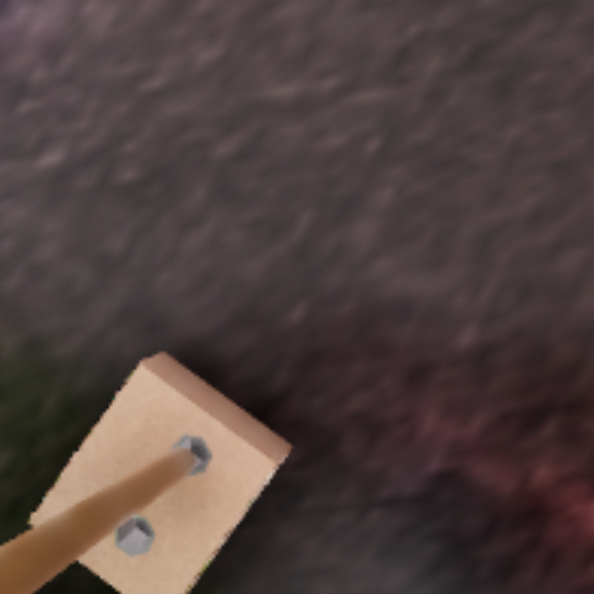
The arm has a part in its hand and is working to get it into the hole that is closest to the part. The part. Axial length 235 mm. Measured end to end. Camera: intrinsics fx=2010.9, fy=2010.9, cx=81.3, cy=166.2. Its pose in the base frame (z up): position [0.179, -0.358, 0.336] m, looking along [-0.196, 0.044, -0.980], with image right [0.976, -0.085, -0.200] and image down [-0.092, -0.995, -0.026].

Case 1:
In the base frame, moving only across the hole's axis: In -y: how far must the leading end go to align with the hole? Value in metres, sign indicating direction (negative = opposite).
-0.0007

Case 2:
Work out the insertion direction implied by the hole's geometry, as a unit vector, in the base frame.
[0.00, 0.00, -1.00]

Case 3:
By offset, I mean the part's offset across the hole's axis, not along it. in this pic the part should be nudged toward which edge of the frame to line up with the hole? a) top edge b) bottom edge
a

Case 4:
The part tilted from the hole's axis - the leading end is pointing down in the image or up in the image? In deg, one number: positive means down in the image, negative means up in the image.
-1

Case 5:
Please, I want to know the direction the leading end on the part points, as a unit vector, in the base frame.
[0.07, 0.02, -1.00]

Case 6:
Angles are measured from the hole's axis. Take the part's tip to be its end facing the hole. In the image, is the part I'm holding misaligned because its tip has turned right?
Yes

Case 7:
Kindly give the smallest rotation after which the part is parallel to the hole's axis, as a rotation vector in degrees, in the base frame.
[-1, 4, 0]

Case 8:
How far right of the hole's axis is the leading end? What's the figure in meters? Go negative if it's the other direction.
-0.0013

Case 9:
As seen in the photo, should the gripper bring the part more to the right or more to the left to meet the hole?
It should bring it more to the right.
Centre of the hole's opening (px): (190, 455)
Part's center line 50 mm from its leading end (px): (101, 513)
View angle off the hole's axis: 11°
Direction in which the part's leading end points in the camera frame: [0.26, 0.00, 0.97]
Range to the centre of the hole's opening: 31.7 cm
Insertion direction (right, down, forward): [0.20, 0.03, 0.98]

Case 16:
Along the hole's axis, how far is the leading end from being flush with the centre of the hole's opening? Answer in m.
Can't tell exactly when looking along the axis: probably 0.0000 to 0.0070 m. A look from the side would settle it.
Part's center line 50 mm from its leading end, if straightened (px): (124, 505)
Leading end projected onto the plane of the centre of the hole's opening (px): (182, 460)
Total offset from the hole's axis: 0.0016 m
